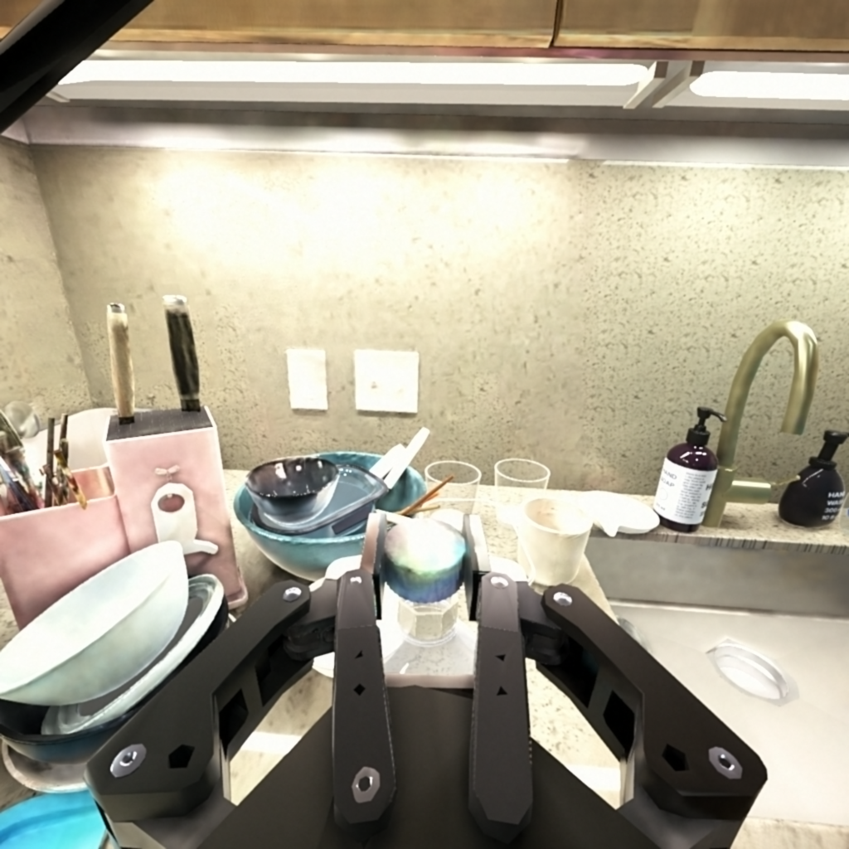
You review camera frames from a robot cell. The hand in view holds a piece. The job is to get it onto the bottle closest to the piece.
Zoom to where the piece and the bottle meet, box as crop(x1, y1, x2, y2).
crop(280, 510, 490, 720)
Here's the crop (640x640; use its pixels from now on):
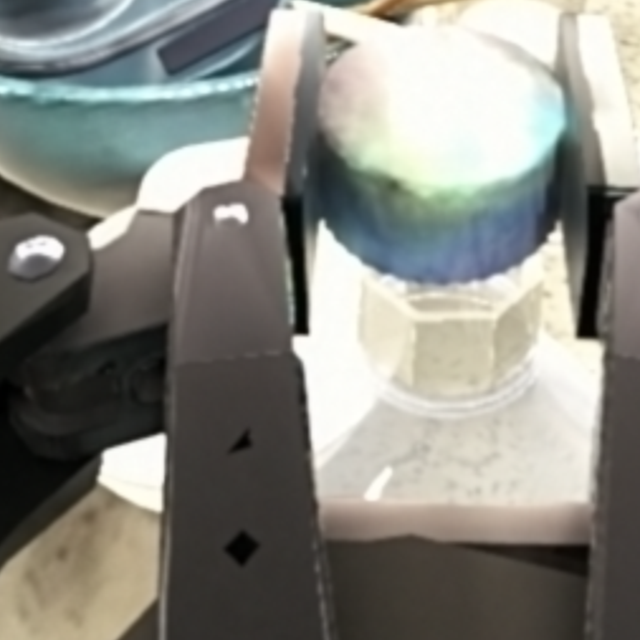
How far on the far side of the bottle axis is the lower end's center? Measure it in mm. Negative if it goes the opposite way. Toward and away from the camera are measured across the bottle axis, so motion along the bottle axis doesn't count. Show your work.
Lower end at [439, 188], bottle at [449, 250]
Gap along the axis ≈ 18.4 mm
Pushed straight on, it lands at [434, 296]
Its miss has a component of 47.2 px towards the camera
Scale that way ≈ 5.11 px/mm
Offset = 47.2 / 5.11 = 9.2 mm
So: -9.2
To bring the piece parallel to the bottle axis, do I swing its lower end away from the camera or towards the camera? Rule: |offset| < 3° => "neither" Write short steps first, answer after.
Lower end at [439, 188]
10 mm back along its center line: [441, 129]
If it were straight, that would be at [441, 125]
The difference has a component of 3.4 px towards the camera
At about 4.69 px/mm, that's 3.4 / 4.69 = 0.7 mm
Its rear end leans asin(0.7 / 10) = 4° that way, so its lower end points away from the camera
So: towards
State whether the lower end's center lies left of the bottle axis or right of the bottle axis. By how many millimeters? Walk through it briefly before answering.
Lower end at [439, 188], bottle at [449, 250]
Gap along the axis ≈ 18.4 mm
Pushed straight on, it lands at [434, 296]
Its miss has a component of 13.5 px left
Scale that way ≈ 6.96 px/mm
Offset = 13.5 / 6.96 = 1.9 mm
So: 1.9 mm left
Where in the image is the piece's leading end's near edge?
[433, 288]
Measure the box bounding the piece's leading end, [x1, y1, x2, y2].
[314, 105, 564, 288]
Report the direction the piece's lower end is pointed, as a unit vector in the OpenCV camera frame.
[-0.04, 0.92, 0.39]
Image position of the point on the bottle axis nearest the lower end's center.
[455, 145]
